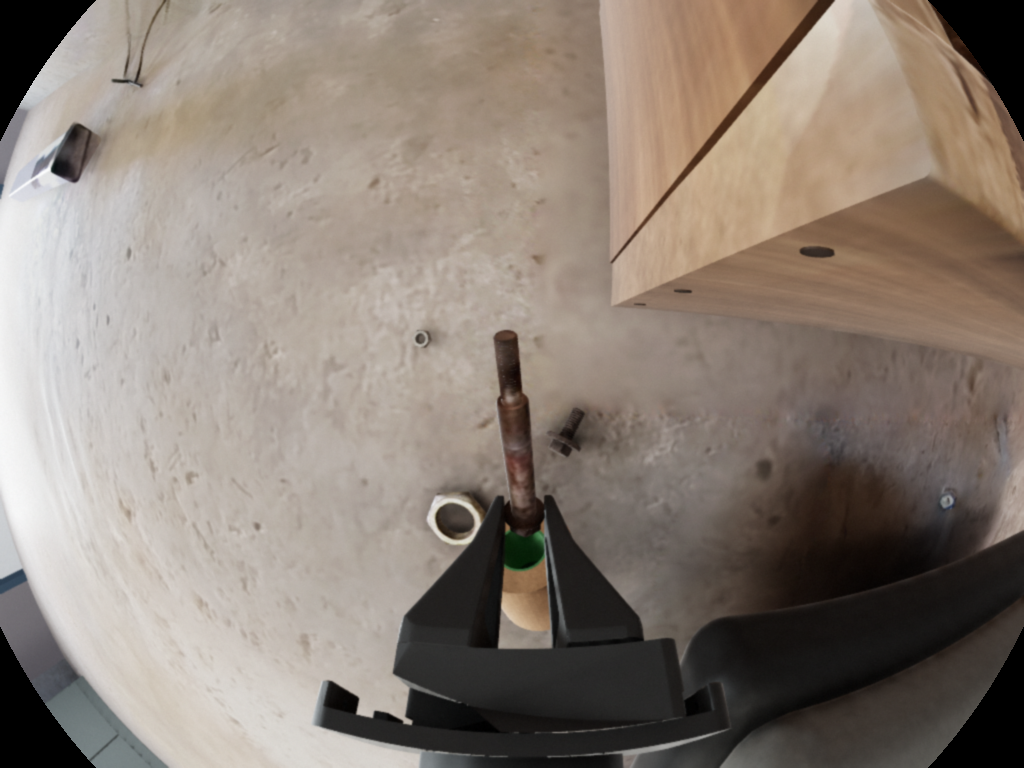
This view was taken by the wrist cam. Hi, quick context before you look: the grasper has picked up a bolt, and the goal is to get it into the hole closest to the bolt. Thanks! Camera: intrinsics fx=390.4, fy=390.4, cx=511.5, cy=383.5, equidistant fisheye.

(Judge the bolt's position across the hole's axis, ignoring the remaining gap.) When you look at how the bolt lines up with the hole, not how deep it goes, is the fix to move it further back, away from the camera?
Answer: Yes
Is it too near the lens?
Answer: Yes
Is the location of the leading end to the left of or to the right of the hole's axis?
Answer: right
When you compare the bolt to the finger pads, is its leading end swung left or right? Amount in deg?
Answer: right, 2°
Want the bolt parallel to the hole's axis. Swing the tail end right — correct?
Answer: no
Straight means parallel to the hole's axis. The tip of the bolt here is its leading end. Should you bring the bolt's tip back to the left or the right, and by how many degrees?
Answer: The right, 7°
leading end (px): (525, 524)
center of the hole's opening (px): (521, 547)
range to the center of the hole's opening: 18.9 cm
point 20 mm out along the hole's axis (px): (512, 526)
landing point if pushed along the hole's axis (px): (533, 546)
